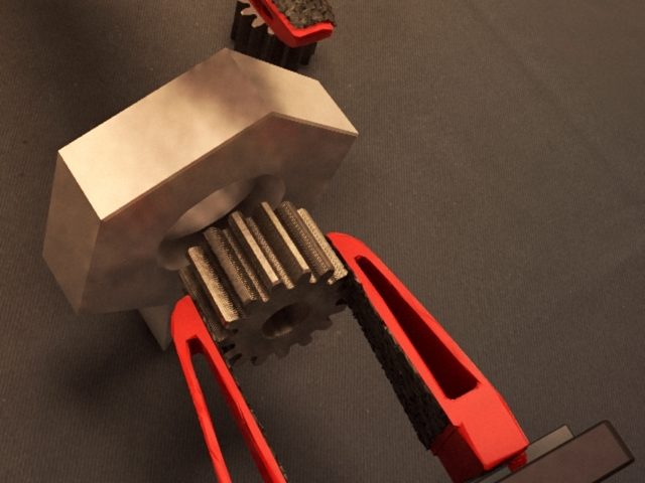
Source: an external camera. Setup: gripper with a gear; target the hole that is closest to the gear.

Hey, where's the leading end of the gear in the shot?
(246, 252)
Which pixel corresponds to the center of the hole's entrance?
(222, 224)
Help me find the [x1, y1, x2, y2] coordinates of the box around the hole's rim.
[156, 174, 285, 269]
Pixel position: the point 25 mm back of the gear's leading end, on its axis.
(286, 319)
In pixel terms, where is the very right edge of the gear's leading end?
(308, 214)
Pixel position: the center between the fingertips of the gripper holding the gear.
(258, 265)
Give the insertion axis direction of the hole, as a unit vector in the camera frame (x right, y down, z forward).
[-0.56, -0.78, 0.29]
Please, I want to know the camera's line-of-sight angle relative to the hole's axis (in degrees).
68°
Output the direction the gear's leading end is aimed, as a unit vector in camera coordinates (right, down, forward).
[-0.48, -0.72, 0.50]
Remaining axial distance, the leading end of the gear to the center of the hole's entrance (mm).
13 mm
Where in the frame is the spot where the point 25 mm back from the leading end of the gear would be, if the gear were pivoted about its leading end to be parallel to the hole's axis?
(294, 322)
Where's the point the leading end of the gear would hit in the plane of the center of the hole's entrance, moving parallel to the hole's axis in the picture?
(223, 218)
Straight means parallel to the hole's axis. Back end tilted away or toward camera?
toward
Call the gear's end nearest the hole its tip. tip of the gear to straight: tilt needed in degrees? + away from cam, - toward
-13°
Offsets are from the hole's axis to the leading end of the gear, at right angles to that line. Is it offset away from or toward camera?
Toward
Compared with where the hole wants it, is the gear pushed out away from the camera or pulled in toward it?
Pulled in
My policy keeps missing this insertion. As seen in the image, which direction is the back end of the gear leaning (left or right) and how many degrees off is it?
Left, 3 degrees
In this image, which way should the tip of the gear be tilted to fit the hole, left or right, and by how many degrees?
Left, 3 degrees
